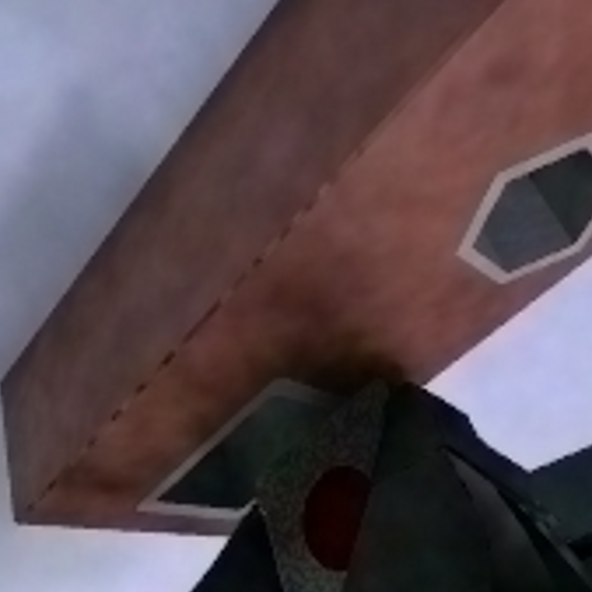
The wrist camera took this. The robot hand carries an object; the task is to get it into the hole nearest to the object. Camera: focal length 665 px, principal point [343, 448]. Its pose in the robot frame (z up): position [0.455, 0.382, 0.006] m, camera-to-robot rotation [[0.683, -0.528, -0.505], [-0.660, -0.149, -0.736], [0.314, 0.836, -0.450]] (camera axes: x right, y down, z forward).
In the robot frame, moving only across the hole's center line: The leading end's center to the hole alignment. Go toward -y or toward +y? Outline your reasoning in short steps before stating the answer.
Move to the right ≈ -18.8 mm, along [0.78, -0.62, 0.00]
Move further from the camera ≈ 1.6 mm, along [-0.62, -0.78, 0.00]
y: -18.8 × -0.62 + 1.6 × -0.78 = 10.4 mm
Answer: +y
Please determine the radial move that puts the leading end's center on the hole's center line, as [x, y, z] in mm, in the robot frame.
[-15.7, 10.4, 0.0]
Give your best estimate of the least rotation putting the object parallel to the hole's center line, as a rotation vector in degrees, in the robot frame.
[-2, 0, 0]
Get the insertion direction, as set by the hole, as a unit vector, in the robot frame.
[0.00, 0.00, -1.00]
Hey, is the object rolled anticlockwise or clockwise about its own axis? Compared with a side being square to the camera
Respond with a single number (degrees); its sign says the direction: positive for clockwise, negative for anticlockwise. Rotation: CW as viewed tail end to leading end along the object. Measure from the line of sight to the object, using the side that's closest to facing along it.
-33
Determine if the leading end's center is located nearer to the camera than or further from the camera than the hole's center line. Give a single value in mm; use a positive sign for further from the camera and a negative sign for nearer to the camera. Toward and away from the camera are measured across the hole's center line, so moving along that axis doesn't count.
-1.6
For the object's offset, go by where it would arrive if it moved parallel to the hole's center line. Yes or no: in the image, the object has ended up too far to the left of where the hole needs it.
No
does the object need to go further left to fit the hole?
yes
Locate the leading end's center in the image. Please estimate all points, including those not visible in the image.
[345, 435]
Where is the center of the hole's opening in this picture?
[254, 460]
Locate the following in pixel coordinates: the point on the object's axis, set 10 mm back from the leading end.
[362, 478]
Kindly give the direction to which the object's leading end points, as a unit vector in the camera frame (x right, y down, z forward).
[-0.33, -0.84, 0.42]
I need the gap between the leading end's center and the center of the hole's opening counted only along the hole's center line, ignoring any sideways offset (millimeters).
2.2 mm
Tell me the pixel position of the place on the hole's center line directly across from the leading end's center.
[257, 469]
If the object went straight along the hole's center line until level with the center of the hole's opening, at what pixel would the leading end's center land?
[341, 426]
